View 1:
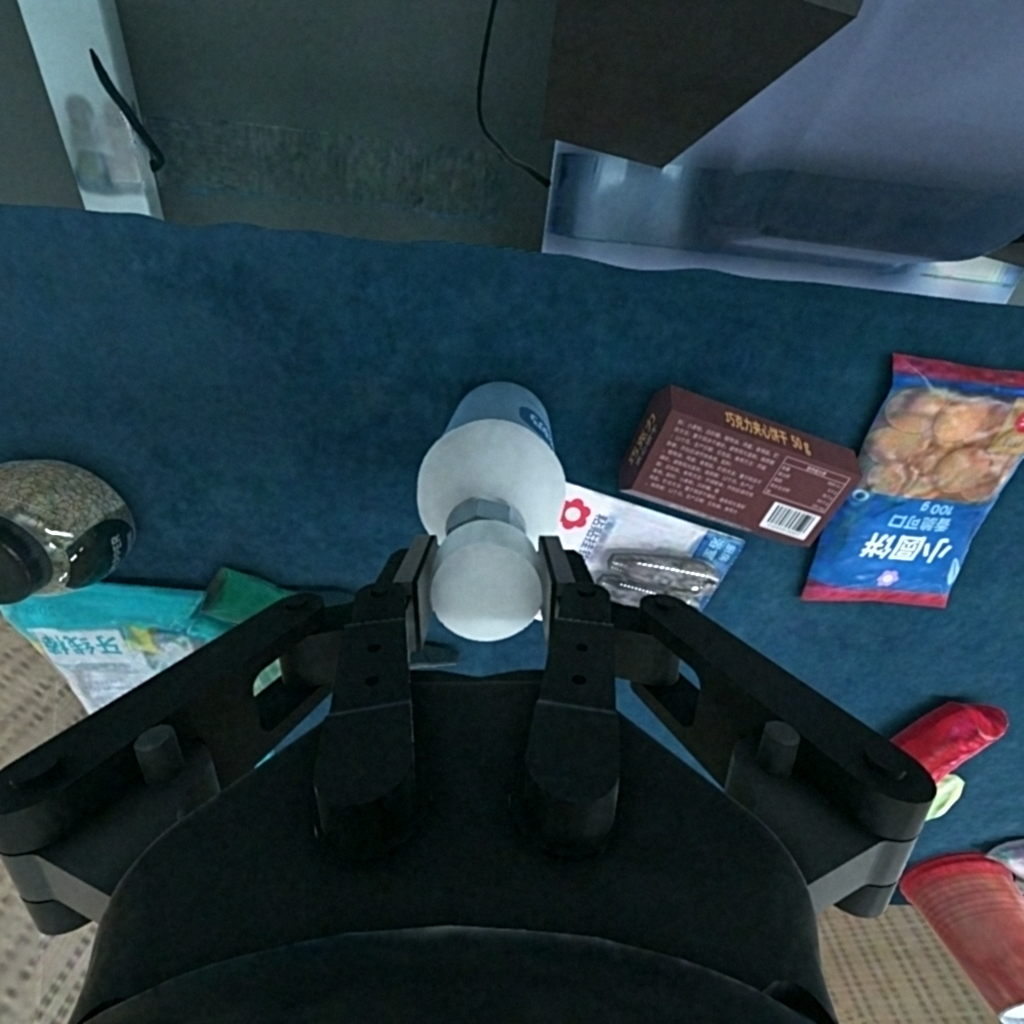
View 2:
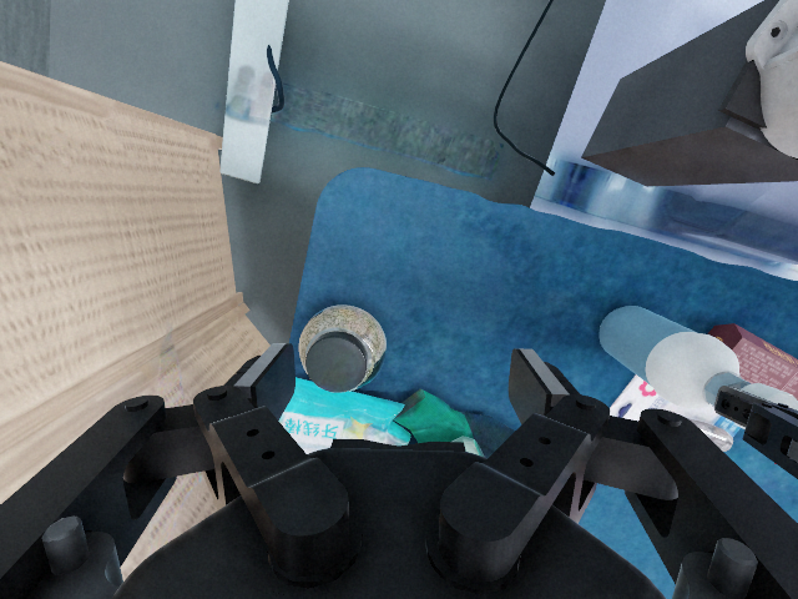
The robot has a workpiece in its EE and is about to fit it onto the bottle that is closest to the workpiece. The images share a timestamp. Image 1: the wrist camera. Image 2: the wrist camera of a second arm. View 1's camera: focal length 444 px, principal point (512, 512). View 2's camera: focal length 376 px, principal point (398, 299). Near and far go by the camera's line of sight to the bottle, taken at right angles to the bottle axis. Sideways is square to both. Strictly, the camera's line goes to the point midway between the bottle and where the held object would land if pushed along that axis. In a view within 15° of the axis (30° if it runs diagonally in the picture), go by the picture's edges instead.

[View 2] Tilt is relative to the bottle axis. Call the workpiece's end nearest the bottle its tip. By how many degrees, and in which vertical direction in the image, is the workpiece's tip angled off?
7.7° down
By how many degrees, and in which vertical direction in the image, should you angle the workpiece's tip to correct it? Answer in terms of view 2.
7.7° up
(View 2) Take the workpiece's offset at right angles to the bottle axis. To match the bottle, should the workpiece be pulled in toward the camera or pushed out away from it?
Pulled in
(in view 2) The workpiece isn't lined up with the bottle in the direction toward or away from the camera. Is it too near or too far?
Too far
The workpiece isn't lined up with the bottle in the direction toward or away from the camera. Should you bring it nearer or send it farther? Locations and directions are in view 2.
Nearer
